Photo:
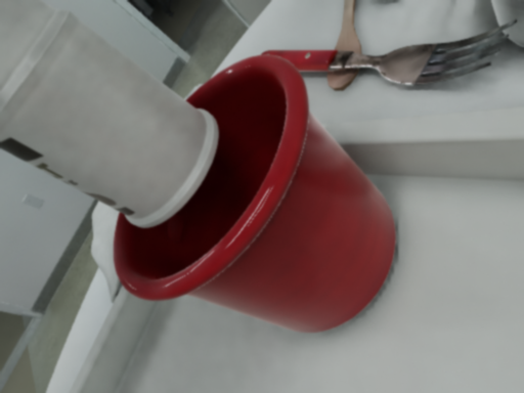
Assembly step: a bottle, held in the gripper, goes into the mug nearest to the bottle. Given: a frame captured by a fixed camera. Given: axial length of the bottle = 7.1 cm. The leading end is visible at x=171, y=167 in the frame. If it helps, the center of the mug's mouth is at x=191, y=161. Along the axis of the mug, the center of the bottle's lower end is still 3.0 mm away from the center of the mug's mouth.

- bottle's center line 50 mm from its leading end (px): x=12, y=65
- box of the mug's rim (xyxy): [122, 62, 285, 279]
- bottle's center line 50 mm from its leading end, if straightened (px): x=9, y=70
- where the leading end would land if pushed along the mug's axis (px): x=178, y=171
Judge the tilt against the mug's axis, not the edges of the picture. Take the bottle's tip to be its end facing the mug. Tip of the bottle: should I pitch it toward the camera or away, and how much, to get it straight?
Toward, 4°
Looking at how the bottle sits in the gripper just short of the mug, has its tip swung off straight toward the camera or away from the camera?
Its tip has swung 4° away from the camera.
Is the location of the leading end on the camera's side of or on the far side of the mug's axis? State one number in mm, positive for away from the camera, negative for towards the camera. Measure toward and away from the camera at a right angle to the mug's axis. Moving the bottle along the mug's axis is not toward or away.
5.0
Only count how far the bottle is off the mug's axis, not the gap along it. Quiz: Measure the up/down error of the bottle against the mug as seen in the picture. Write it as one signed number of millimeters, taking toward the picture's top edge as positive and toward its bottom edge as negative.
-5.4 mm
